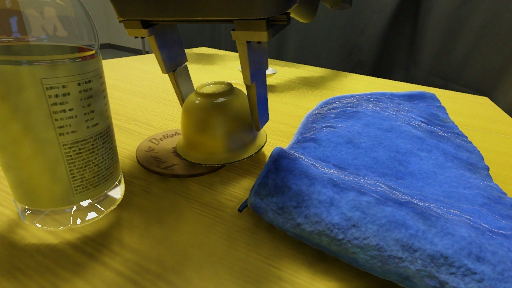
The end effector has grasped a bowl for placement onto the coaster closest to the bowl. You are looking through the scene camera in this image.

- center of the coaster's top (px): (186, 147)
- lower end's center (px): (222, 140)
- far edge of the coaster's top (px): (189, 127)
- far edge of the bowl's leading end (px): (219, 121)
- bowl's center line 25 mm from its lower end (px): (218, 117)
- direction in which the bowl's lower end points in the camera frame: [0.06, 0.86, 0.51]
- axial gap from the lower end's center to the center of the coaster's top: 9.8 mm
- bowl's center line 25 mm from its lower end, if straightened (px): (223, 117)
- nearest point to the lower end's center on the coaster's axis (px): (186, 138)
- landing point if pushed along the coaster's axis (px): (221, 148)
